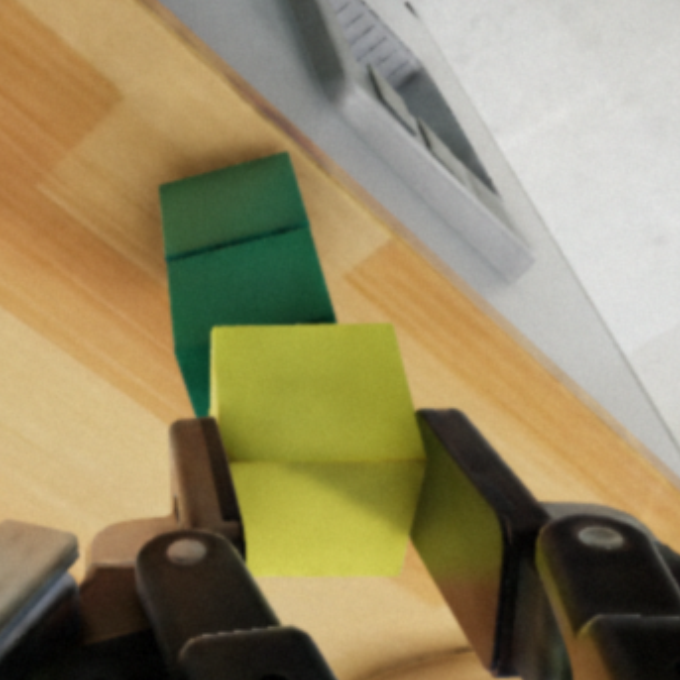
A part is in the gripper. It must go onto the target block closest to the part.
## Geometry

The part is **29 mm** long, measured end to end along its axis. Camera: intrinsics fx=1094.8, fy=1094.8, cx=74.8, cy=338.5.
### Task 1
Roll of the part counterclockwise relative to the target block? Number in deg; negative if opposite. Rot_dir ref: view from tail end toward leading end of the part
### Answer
-14

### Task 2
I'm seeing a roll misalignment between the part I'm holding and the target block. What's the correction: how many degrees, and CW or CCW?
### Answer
14° CCW

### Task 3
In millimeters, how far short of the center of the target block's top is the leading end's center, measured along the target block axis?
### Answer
9.4 mm

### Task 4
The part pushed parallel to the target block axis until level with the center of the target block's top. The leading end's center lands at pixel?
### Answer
(288, 350)

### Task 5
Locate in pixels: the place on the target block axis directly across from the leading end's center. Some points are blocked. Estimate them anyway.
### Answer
(276, 428)

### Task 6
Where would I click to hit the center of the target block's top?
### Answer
(270, 394)

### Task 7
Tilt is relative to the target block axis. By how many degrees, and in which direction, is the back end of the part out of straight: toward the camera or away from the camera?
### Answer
4°, away from the camera

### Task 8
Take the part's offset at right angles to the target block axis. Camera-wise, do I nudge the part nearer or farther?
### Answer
farther

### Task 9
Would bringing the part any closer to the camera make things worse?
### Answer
Yes

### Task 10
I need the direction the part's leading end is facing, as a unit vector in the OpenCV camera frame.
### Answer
[0.04, -0.69, 0.73]

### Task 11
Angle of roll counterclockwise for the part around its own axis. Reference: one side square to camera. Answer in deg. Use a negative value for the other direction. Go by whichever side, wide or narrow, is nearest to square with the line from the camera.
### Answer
-10

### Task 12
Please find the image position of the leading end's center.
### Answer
(295, 384)

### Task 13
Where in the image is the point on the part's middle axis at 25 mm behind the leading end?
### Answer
(312, 500)

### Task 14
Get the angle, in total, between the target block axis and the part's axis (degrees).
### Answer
5°
